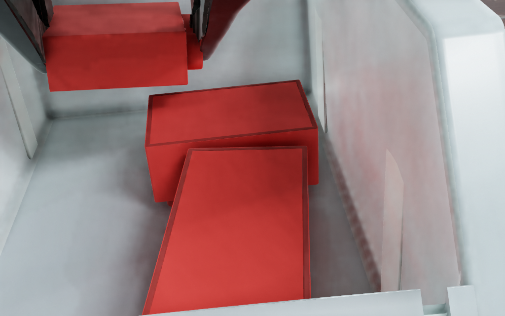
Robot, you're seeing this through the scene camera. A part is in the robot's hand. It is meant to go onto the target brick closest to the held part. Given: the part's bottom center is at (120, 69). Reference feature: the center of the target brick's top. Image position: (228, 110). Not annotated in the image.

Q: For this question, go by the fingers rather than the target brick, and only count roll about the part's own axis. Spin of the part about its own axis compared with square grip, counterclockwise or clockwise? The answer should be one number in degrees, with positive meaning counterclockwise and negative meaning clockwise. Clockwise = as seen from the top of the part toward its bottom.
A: -1
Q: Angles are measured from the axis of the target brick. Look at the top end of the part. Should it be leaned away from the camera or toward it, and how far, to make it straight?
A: Toward the camera, 3 degrees
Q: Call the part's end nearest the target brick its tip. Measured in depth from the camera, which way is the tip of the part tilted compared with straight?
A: Toward the camera
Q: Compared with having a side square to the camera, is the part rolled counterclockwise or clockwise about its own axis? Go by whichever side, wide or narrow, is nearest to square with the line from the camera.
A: clockwise
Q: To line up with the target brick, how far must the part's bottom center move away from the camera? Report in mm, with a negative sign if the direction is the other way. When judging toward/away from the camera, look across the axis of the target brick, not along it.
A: -16.4
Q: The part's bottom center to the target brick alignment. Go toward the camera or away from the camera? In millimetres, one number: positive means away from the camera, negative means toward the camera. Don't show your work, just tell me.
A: -16.4
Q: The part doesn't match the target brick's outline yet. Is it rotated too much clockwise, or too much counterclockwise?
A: It's rotated too much counterclockwise.
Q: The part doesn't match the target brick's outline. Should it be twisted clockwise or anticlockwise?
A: clockwise
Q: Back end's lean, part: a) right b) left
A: a
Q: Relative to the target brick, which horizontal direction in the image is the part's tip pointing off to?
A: Left
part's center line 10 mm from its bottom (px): (117, 36)
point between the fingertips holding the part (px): (126, 46)
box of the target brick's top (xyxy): [143, 78, 319, 147]
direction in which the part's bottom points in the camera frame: [-0.01, 0.88, 0.48]
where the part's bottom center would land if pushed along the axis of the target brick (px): (126, 99)
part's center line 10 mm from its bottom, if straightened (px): (114, 37)
